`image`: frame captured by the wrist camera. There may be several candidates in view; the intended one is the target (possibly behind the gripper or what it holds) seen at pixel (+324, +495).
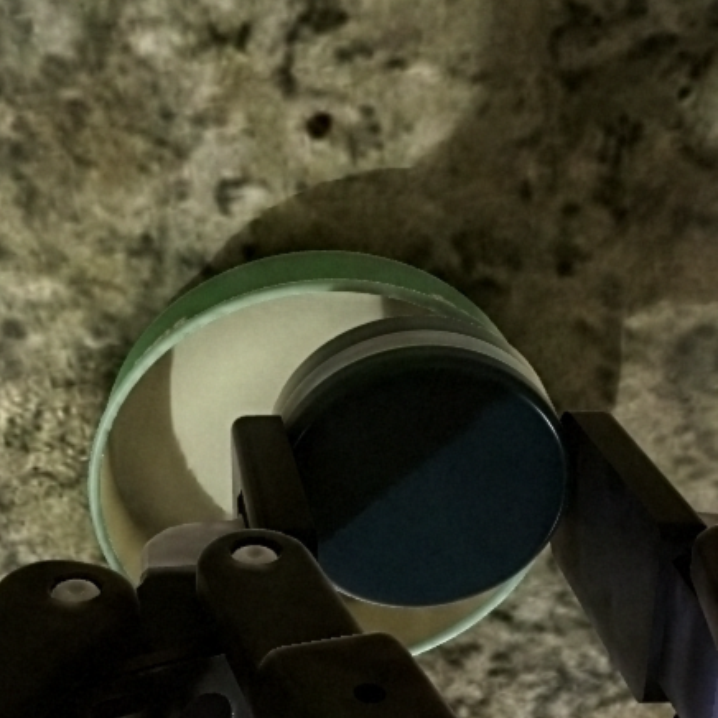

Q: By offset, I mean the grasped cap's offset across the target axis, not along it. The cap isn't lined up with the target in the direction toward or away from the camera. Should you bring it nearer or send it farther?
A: Farther
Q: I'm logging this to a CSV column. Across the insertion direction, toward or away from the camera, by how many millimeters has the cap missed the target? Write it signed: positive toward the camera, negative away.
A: 13.1
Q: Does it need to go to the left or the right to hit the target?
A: left
